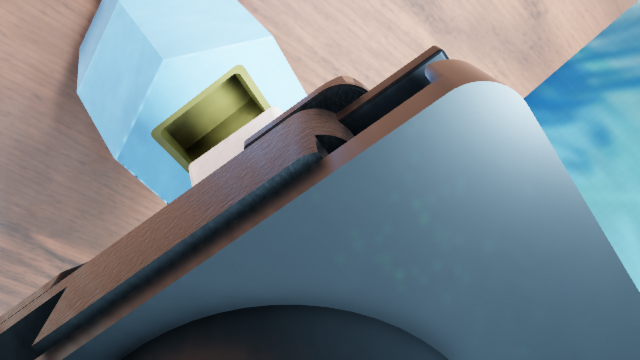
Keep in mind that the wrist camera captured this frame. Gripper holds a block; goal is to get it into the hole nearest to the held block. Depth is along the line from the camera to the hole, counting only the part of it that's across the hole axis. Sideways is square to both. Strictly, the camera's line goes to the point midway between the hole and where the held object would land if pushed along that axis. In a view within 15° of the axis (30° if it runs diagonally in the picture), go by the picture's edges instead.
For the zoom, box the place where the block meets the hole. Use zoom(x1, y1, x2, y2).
zoom(30, 0, 340, 310)
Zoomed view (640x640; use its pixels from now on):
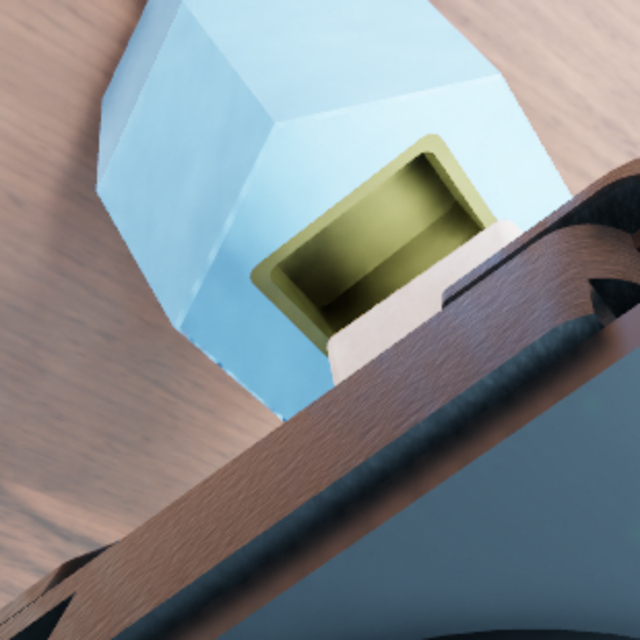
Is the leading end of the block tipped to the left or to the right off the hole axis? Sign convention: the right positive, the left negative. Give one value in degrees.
+12
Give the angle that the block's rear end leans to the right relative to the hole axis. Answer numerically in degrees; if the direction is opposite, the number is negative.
-12
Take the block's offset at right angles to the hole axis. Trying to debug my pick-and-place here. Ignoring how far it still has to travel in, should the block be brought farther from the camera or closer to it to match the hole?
Farther
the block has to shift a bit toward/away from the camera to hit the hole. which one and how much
away, 11.1 mm
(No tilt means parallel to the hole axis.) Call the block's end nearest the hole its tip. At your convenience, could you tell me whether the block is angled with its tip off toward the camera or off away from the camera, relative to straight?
Away
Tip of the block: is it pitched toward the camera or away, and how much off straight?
Away, 13°
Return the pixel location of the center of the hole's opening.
[394, 266]
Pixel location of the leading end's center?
[476, 344]
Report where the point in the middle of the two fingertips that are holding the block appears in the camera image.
[510, 411]
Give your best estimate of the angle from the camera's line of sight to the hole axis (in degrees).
45
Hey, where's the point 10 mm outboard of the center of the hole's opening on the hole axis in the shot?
[422, 303]
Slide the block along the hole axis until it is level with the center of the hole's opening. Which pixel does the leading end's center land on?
[375, 216]
